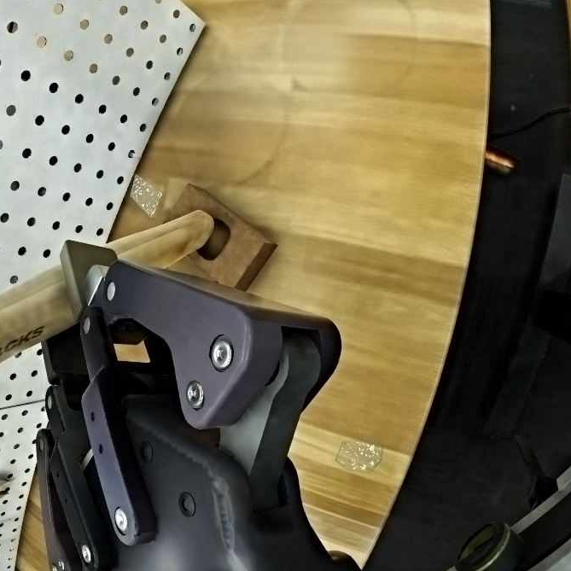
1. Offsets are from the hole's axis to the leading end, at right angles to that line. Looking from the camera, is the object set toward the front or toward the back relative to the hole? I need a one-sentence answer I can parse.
It is set toward the back.

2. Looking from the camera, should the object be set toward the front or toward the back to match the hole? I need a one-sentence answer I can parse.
It should be set toward the front.

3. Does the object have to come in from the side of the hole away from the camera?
Yes

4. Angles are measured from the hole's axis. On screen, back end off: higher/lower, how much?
Lower, 13°

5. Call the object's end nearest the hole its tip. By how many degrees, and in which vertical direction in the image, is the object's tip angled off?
13° up

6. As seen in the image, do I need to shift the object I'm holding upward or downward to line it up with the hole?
downward

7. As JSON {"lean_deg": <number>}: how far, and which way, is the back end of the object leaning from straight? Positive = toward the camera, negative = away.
{"lean_deg": 14}
